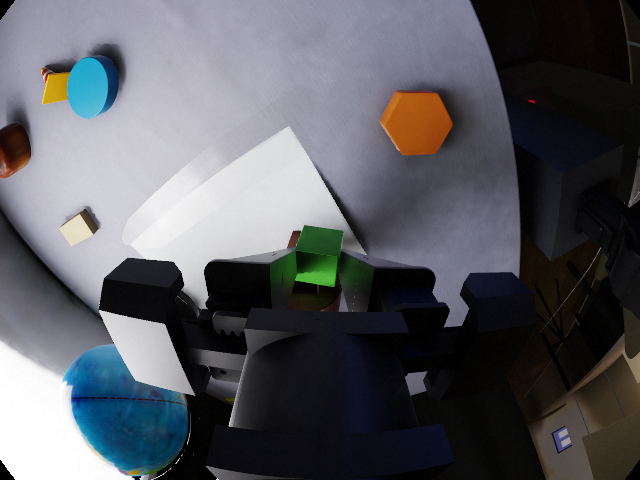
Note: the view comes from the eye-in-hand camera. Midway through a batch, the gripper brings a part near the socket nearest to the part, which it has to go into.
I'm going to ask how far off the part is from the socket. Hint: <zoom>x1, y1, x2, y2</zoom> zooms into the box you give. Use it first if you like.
<zoom>260, 190, 390, 320</zoom>
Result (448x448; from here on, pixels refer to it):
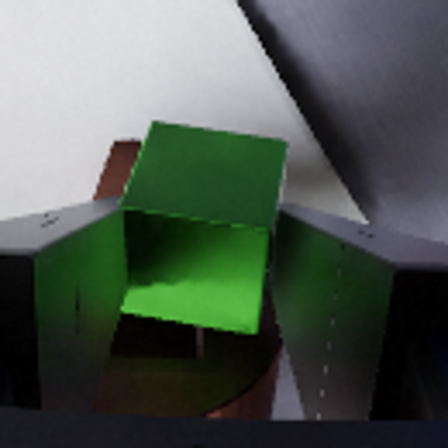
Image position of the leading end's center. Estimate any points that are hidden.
[200, 275]
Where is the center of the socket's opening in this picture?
[128, 303]
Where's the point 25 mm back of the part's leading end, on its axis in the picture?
[207, 178]
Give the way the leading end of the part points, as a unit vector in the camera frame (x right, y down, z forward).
[-0.05, 0.77, 0.63]
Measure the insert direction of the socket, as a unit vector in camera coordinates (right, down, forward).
[-0.05, 0.80, 0.60]
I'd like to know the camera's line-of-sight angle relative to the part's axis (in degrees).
44°
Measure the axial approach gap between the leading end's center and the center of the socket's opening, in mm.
5.5 mm
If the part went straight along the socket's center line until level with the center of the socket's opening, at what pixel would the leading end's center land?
[199, 295]
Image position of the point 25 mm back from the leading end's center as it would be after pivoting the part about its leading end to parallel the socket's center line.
[206, 175]
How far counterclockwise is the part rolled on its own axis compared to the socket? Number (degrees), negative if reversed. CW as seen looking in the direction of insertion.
-11
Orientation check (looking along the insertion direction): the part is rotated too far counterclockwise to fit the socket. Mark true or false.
False
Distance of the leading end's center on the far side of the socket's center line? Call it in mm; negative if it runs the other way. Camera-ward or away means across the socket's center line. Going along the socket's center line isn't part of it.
2.7
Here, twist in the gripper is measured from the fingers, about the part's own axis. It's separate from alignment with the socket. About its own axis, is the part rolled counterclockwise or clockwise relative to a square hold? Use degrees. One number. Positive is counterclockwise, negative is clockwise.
-10
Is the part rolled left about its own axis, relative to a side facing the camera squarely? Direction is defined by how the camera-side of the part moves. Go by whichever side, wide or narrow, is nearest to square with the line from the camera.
yes
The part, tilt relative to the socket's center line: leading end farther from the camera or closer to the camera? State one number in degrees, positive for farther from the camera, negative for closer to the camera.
2
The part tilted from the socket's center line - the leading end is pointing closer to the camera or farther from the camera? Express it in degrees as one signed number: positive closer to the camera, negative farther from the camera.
-2
